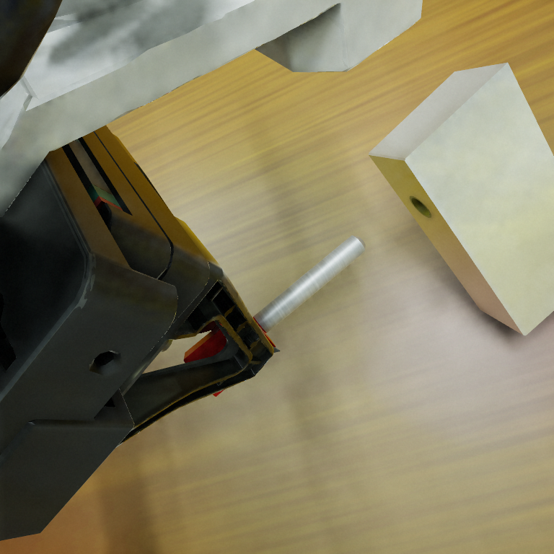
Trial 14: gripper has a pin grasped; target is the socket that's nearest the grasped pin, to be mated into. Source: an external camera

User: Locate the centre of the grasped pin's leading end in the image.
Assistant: (361, 241)

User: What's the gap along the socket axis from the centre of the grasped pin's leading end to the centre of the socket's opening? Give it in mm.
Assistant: 21.9 mm

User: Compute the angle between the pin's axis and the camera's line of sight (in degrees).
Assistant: 74

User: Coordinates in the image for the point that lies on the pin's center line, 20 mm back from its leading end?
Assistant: (320, 274)

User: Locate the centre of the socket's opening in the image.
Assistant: (420, 206)

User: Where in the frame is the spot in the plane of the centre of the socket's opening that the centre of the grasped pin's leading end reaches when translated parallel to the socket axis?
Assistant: (403, 201)

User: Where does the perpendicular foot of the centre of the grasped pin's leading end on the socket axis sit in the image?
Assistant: (374, 249)

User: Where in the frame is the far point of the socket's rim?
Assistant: (417, 209)

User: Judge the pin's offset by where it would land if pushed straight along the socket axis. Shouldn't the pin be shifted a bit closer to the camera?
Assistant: Yes

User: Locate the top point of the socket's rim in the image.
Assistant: (411, 198)

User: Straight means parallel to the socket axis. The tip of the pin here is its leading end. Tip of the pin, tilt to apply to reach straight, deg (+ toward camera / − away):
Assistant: 8°

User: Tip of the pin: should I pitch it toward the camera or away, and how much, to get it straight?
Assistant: Toward, 8°

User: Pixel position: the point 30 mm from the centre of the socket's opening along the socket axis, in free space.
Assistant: (357, 265)

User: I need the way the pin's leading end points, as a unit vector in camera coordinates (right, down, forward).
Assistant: [0.77, -0.63, 0.08]

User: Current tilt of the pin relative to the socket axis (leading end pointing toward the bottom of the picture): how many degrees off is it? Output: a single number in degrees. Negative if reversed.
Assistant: 3

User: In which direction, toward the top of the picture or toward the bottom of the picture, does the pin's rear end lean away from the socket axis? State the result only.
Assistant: up
